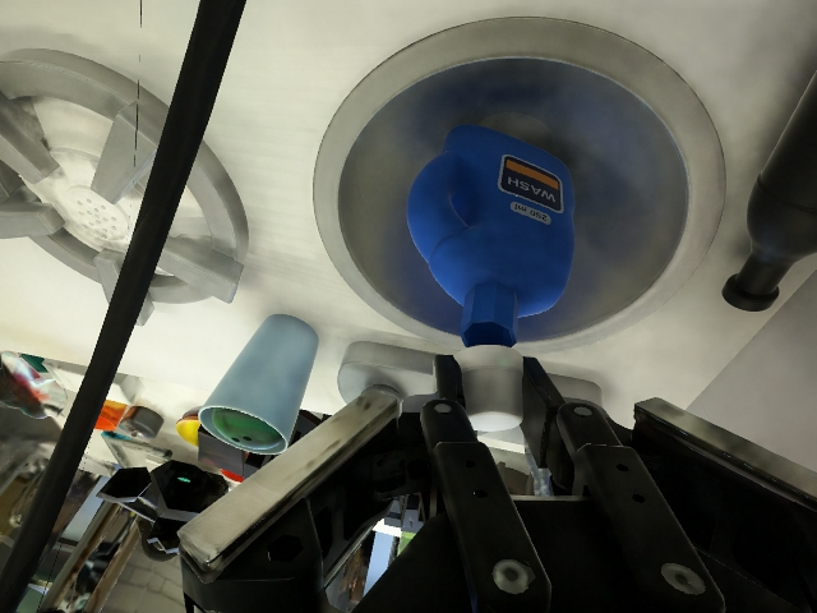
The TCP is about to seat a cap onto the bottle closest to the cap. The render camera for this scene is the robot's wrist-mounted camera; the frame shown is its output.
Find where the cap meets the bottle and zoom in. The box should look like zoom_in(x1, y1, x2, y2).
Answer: zoom_in(380, 270, 560, 450)
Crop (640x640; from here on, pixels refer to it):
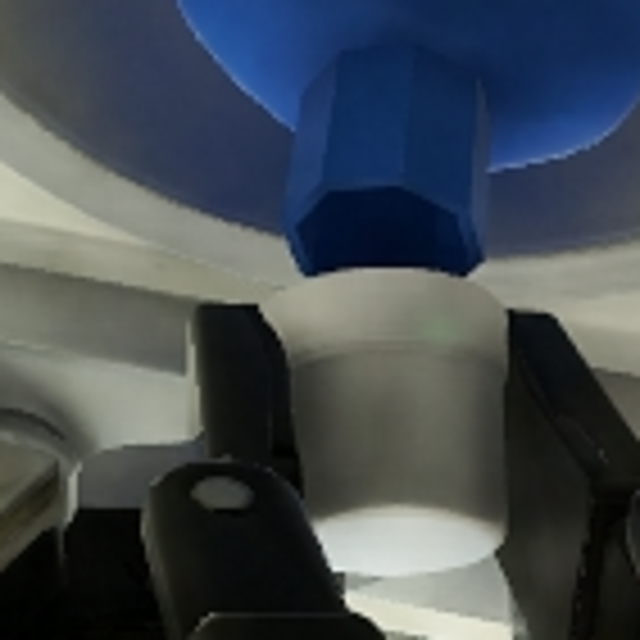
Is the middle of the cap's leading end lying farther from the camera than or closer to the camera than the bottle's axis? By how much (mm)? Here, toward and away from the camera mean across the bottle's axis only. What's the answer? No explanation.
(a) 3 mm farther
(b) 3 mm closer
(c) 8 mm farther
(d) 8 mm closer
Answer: c
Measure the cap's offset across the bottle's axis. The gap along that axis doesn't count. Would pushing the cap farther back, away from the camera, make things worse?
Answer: Yes
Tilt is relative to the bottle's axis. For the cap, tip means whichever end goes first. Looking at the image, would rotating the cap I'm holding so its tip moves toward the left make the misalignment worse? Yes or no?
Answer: Yes
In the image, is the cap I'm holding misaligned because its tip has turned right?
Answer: No
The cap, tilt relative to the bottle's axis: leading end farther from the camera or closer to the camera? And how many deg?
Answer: Closer, 13°
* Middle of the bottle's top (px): (380, 243)
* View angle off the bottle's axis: 49°
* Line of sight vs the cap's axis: 66°
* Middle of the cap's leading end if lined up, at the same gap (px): (377, 273)
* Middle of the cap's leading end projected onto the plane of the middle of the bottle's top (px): (380, 291)
